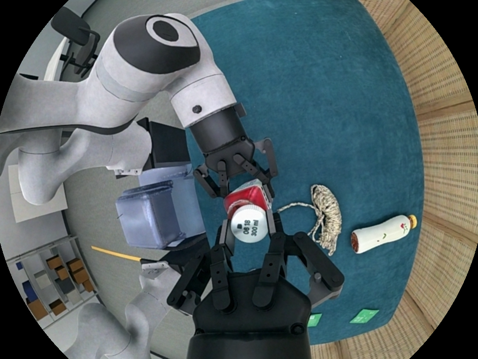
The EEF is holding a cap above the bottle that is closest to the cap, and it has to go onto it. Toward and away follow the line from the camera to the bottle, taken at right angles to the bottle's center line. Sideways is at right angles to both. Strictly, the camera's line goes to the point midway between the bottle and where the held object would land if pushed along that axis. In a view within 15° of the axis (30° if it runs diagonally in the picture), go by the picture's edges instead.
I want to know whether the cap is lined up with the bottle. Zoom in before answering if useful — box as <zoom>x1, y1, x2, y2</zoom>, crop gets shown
<zoom>190, 150, 290, 250</zoom>
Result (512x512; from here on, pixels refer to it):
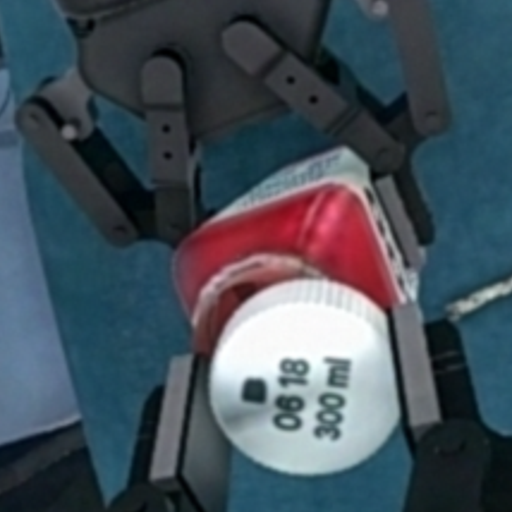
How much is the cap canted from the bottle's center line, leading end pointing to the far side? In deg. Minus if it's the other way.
-2.3
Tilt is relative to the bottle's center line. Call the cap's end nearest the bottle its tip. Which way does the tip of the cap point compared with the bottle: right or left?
Left
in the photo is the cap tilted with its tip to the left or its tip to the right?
left
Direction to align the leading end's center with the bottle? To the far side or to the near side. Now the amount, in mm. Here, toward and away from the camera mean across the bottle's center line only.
10.6 mm to the far side
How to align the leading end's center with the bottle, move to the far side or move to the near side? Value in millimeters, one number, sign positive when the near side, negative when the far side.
-10.6
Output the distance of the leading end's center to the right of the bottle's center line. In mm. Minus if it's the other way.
+11.4
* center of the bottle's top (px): [272, 332]
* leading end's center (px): [311, 360]
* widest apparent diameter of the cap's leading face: 175 px
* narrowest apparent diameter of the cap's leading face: 155 px
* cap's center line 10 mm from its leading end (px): [307, 380]
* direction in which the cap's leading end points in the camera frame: [0.14, -0.21, 0.97]
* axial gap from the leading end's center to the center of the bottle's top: 29.2 mm
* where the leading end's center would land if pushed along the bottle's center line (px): [329, 320]
